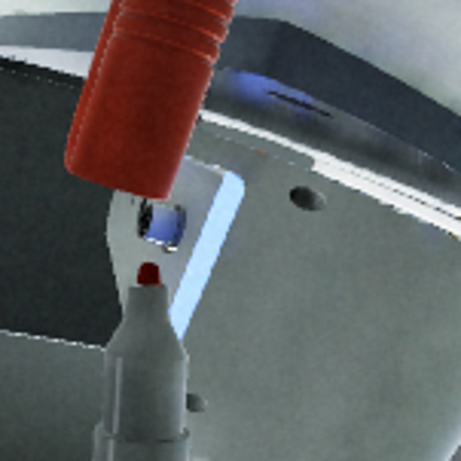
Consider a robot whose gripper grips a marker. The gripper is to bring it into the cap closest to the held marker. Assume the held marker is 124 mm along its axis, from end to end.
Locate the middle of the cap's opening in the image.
[117, 184]

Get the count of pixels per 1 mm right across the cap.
6.3

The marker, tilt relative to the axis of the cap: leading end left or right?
left

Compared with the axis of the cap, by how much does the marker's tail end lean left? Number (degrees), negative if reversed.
-15.3

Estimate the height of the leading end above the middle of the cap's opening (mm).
11.7

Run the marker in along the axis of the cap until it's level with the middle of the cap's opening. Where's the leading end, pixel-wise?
[170, 198]

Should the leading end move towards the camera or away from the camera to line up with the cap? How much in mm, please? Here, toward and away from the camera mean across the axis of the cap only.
Hard to tell from this view: probably between 19.0 mm towards and 4.0 mm away. I'd look again from closer, or from another side.

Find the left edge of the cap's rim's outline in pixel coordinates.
[72, 172]

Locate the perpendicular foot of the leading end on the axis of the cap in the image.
[97, 250]

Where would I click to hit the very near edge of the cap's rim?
[114, 188]

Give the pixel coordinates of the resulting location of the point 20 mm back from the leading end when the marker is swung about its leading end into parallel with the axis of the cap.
[115, 366]

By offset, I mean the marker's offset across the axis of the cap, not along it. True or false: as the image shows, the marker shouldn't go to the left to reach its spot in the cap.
False

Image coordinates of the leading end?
[149, 262]
